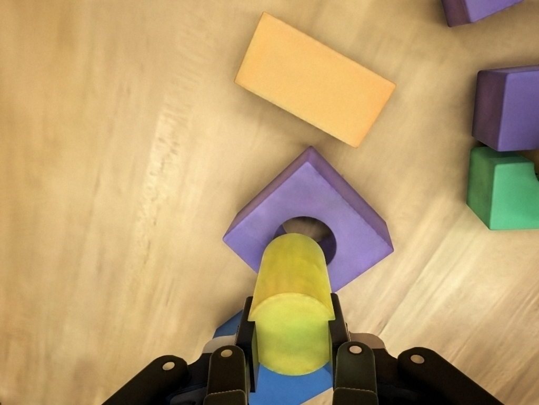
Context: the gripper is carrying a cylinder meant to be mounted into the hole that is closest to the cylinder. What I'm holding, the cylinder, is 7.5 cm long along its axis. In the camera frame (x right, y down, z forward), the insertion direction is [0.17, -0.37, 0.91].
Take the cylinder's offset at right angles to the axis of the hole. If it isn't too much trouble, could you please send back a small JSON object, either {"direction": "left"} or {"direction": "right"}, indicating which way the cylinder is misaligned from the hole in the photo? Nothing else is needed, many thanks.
{"direction": "left"}

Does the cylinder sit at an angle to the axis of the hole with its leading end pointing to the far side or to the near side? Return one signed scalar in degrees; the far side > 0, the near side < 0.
8.9

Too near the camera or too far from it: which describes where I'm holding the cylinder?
Too far from it.

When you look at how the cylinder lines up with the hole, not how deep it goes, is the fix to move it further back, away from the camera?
No

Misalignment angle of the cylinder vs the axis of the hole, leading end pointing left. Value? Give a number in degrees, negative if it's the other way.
4.4

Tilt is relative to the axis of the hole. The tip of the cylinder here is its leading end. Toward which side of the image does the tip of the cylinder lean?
Left
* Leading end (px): [293, 262]
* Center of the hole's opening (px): [304, 245]
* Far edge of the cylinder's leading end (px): [288, 290]
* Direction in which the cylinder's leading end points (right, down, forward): [0.07, -0.24, 0.97]
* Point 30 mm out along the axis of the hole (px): [299, 272]
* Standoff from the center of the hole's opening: 7.1 mm
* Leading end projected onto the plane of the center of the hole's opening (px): [294, 256]
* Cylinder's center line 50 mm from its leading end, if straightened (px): [281, 317]
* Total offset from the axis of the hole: 10.2 mm
